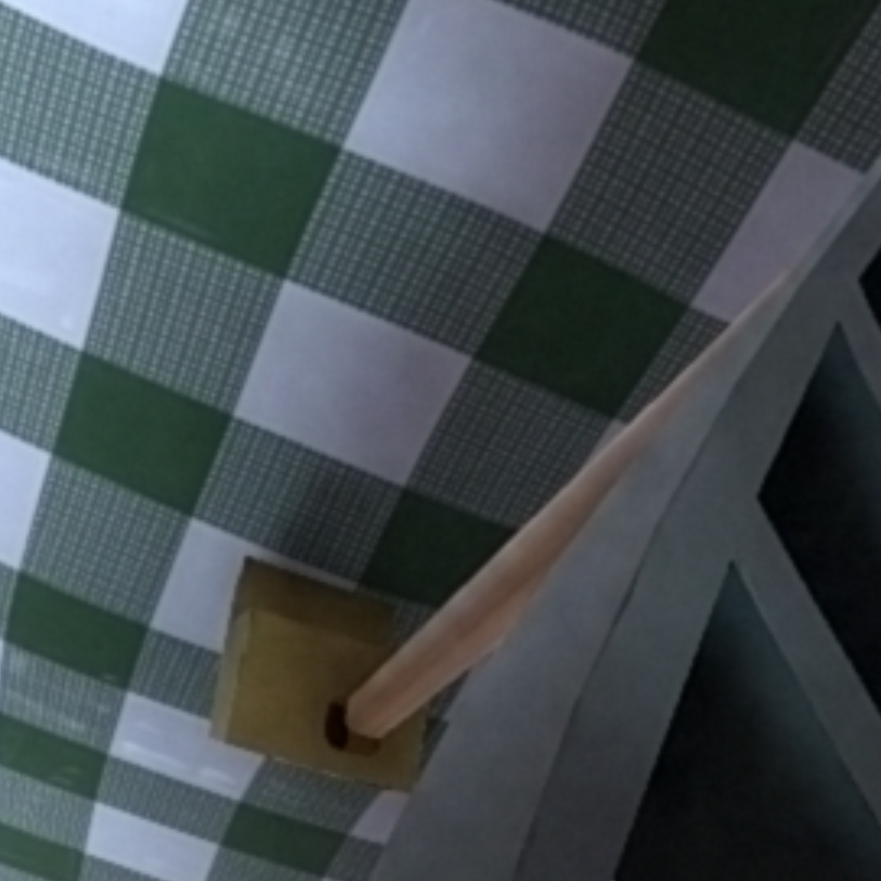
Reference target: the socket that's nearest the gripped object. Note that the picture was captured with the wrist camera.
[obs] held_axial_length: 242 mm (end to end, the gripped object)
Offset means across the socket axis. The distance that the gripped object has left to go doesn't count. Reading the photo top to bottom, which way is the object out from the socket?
Toward the top
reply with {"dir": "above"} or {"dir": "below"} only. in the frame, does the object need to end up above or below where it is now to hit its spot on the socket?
{"dir": "below"}
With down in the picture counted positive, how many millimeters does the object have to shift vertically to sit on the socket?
1.5 mm
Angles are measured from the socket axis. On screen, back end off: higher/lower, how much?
Higher, 11°
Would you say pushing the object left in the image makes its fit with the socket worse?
No
